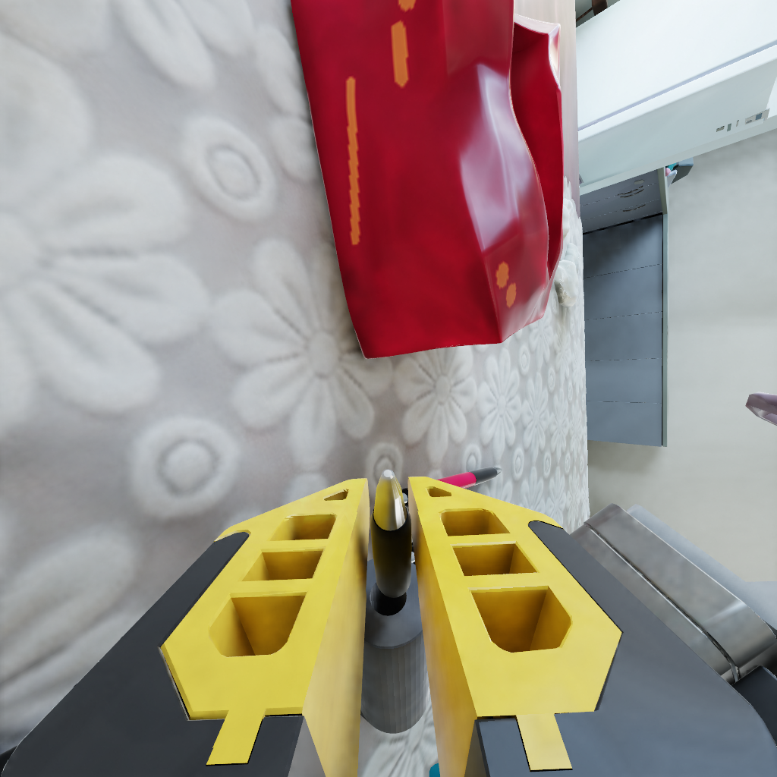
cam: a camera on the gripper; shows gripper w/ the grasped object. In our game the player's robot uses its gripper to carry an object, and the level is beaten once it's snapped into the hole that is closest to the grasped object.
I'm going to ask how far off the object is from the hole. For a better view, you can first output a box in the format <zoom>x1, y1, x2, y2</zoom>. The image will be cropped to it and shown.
<zoom>260, 430, 490, 660</zoom>
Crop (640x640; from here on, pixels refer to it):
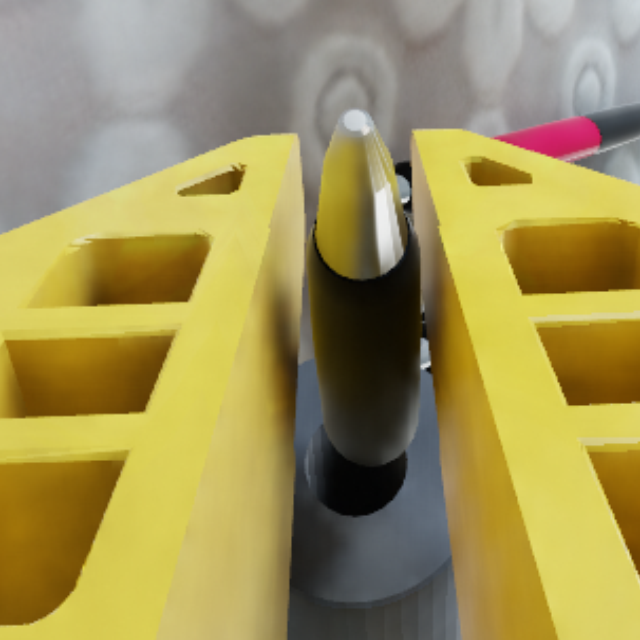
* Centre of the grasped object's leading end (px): [369, 410]
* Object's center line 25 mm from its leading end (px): [364, 311]
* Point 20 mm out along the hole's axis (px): [347, 342]
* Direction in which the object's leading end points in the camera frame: [0.03, 0.73, 0.68]
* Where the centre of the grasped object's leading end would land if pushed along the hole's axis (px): [371, 462]
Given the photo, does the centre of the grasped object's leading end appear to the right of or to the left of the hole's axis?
Right
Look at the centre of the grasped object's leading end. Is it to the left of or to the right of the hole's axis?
Right
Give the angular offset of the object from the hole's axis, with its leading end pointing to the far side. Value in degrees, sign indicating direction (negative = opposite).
+16
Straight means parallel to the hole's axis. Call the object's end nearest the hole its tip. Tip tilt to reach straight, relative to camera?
16° toward the camera.
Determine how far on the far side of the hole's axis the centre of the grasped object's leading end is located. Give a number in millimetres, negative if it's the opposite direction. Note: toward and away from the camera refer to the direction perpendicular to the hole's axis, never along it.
-0.3
